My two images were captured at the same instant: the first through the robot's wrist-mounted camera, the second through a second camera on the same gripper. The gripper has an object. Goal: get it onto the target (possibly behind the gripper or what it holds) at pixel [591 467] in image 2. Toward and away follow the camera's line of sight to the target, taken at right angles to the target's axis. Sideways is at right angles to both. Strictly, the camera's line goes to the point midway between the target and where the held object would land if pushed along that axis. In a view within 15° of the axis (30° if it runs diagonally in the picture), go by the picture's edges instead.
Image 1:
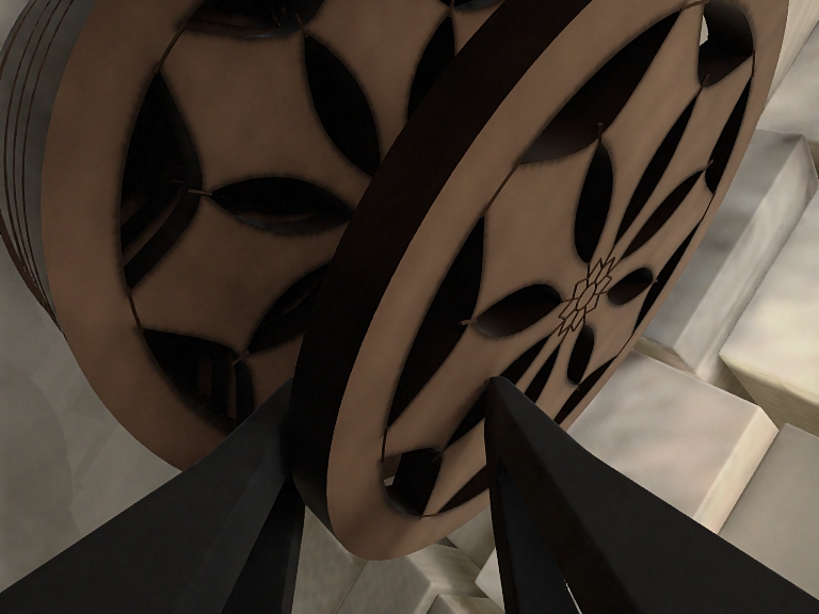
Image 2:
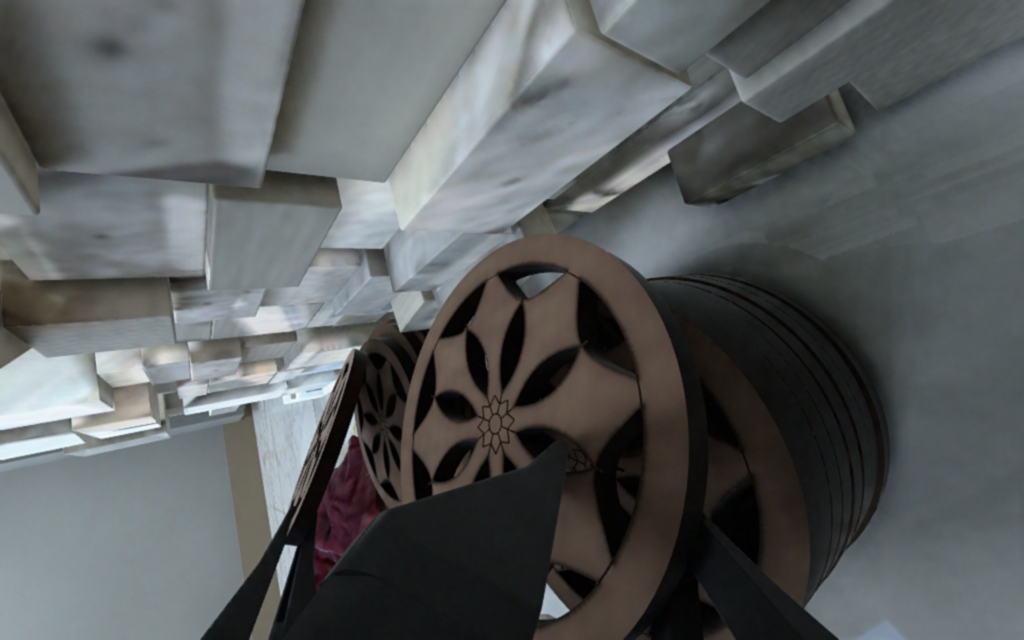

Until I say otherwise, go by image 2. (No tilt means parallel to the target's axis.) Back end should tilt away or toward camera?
away
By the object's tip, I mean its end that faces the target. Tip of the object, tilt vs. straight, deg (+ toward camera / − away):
-9°
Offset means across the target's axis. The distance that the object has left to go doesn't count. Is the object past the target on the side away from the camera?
Yes
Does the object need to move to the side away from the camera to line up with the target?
No
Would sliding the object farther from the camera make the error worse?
Yes
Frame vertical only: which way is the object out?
Toward the top
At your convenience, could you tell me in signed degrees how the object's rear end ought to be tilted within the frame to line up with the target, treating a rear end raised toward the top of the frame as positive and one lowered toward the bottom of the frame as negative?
-16°
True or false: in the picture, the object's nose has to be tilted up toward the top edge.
True
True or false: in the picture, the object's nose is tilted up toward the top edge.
False
